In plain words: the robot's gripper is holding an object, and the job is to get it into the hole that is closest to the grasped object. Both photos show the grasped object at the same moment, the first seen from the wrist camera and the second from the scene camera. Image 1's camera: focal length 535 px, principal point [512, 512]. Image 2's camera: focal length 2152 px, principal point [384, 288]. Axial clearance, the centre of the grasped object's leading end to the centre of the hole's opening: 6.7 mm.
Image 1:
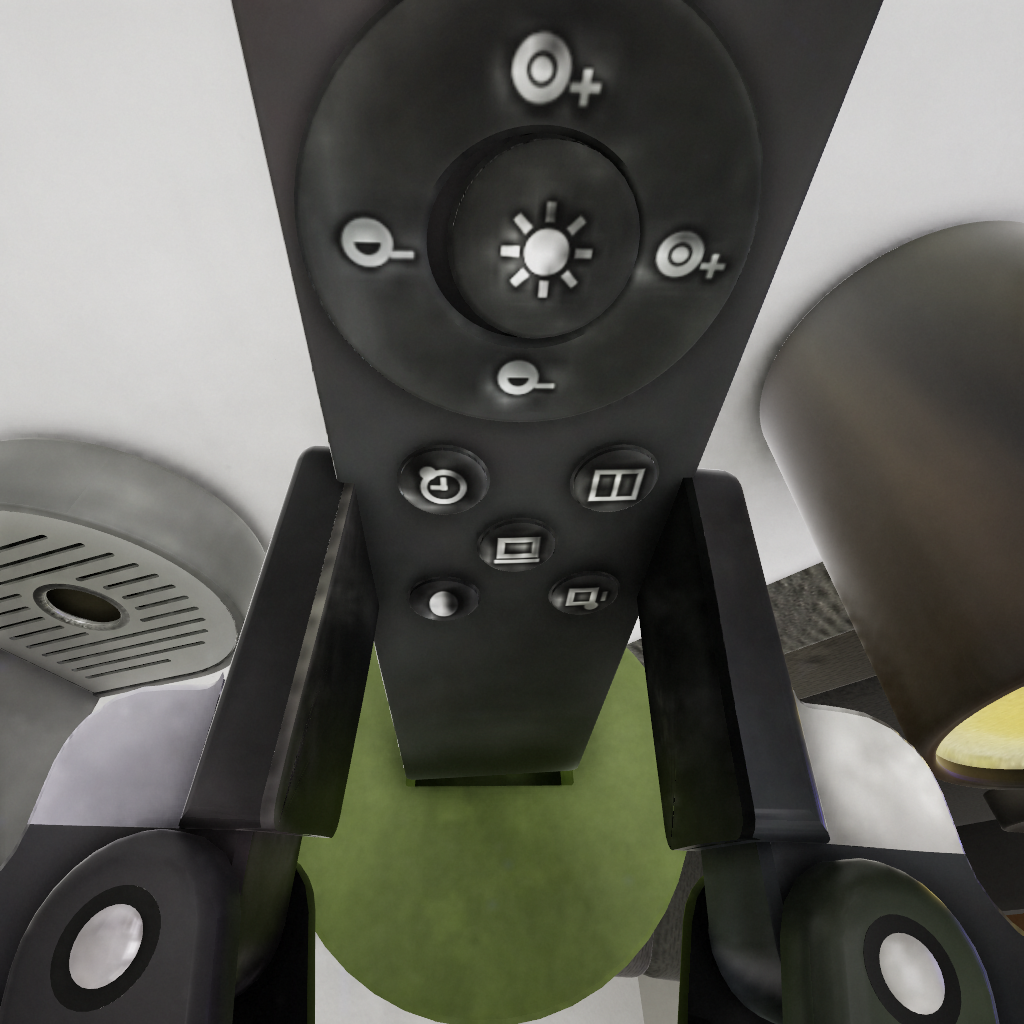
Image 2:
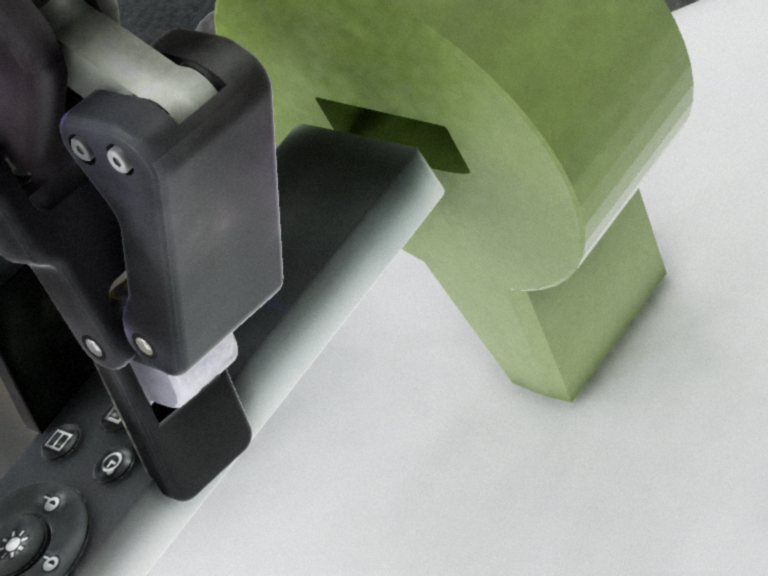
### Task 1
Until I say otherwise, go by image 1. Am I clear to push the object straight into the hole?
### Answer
Not yet. Roll the object 3 deg clockwise, as seen from its rear end. Then slide it straight in.
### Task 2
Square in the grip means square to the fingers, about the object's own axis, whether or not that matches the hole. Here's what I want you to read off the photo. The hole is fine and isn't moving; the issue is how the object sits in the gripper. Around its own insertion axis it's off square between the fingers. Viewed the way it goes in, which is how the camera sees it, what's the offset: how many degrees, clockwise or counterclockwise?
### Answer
5 degrees counterclockwise
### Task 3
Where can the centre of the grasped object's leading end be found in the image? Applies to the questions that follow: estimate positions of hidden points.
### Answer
[491, 742]
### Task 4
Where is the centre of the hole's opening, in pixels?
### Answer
[490, 751]
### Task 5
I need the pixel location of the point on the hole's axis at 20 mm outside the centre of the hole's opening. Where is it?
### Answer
[492, 717]
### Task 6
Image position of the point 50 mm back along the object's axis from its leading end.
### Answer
[502, 623]
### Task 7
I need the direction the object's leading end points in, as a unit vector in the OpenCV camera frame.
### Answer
[-0.06, 0.71, 0.70]
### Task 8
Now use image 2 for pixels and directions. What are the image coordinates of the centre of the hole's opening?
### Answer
[392, 137]
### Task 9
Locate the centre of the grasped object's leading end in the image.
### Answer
[373, 157]
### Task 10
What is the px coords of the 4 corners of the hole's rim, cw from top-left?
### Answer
[313, 96], [445, 126], [474, 178], [343, 146]
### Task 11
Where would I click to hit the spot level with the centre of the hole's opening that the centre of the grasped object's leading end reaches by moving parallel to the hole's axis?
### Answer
[391, 135]
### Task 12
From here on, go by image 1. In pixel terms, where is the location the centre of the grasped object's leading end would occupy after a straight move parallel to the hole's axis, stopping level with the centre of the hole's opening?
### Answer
[491, 753]
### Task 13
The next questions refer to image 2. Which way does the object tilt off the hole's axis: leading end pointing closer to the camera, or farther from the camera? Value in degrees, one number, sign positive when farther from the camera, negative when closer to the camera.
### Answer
-1
